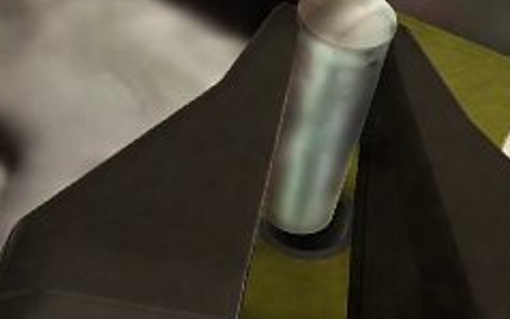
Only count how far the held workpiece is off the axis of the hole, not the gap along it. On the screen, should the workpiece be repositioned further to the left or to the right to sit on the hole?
It should be repositioned further to the right.
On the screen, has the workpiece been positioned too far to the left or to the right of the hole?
It has been positioned too far to the left.
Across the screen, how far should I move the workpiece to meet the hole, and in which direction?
1.7 mm to the right
